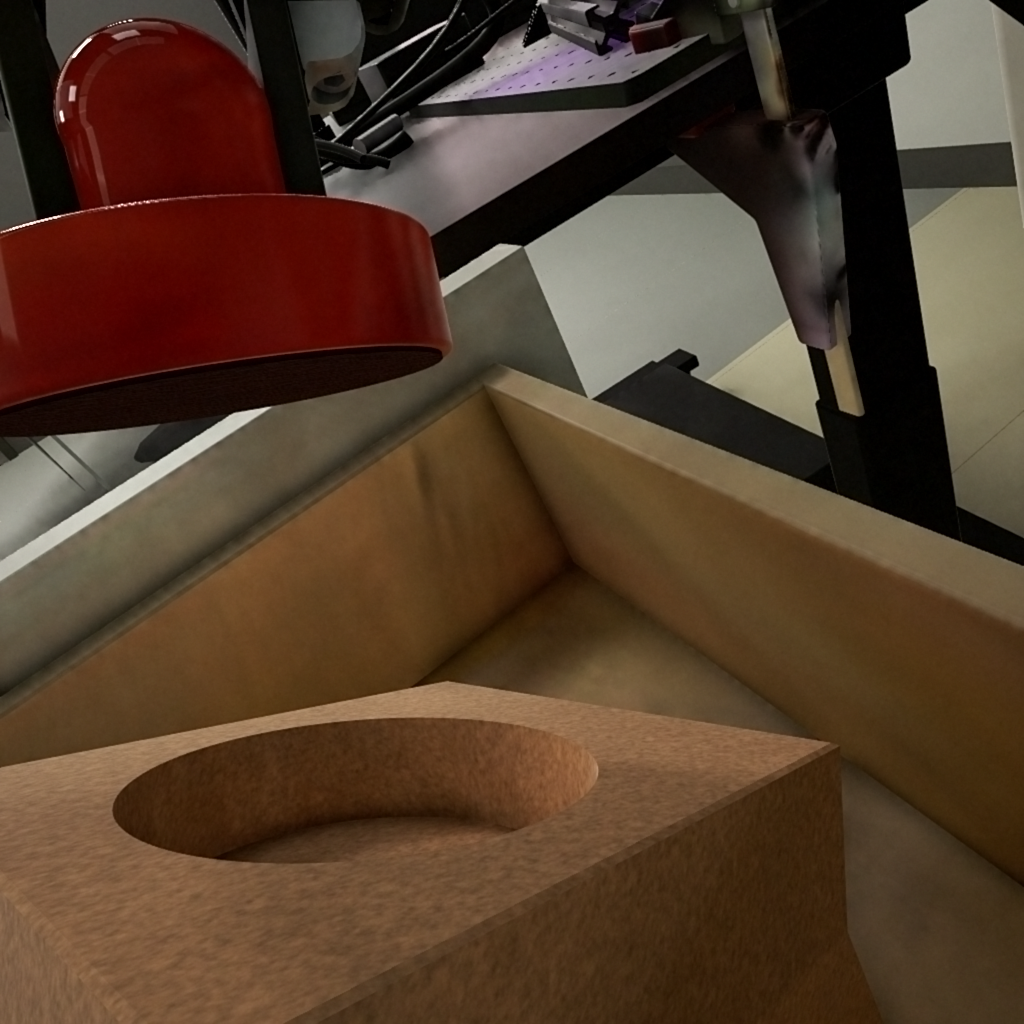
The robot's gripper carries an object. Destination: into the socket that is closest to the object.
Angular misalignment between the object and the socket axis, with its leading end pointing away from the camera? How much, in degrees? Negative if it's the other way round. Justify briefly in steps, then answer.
If it were straight, the object would be seen about 101° from end-on
It's seen about 95° from end-on
Its back end leans 101 - 95 = 6° towards the camera, so its leading end points away from the camera
So: 6
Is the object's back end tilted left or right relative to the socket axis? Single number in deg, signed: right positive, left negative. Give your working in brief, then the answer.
Leading end at (231, 396)
50 mm back along its center line: (159, 81)
If it were straight, that would be at (228, 99)
The difference has a component of 65.5 px left
At about 6.66 px/mm, that's 65.5 / 6.66 = 9.8 mm
Its back end leans asin(9.8 / 50) = 11° that way, so its leading end points right
So: -11
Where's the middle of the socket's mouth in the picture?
(368, 769)
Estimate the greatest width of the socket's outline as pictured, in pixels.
487 px
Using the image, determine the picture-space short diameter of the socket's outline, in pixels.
140 px
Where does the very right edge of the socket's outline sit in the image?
(583, 747)
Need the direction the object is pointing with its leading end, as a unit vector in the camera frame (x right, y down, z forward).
[0.19, 0.98, 0.11]
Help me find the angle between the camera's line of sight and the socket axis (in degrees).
74°
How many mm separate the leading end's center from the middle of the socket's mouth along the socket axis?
62.0 mm
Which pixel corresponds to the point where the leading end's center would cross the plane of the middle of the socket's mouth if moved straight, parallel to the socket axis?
(234, 778)
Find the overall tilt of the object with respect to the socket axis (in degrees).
13°
